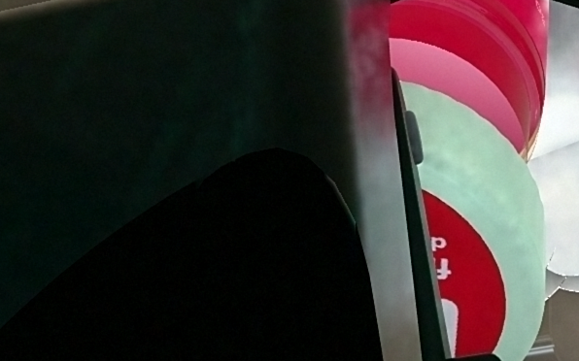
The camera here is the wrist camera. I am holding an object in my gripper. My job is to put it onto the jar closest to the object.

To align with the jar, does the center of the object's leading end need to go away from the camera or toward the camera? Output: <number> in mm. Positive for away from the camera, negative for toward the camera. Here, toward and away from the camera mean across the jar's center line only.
-3
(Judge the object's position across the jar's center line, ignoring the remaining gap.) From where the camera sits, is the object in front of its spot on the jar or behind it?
behind
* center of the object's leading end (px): x=376, y=221
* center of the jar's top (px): x=396, y=155
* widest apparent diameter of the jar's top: 258 px
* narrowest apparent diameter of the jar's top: 216 px
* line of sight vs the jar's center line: 32.7°
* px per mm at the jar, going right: 5.4
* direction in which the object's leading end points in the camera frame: [0.22, -0.43, 0.87]
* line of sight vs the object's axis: 37.6°
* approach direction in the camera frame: [0.25, -0.42, 0.87]
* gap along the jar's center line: 17 mm
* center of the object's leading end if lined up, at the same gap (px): x=377, y=208
